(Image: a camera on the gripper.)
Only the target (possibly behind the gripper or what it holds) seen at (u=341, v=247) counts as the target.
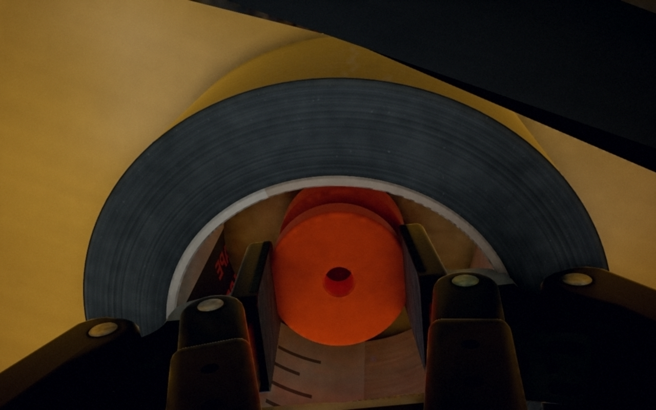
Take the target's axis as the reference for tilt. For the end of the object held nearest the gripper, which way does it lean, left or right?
right

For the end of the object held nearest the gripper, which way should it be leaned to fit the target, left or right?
left

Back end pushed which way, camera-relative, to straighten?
Away from the camera.

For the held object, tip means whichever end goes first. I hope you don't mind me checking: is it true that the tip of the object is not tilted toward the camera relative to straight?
Yes
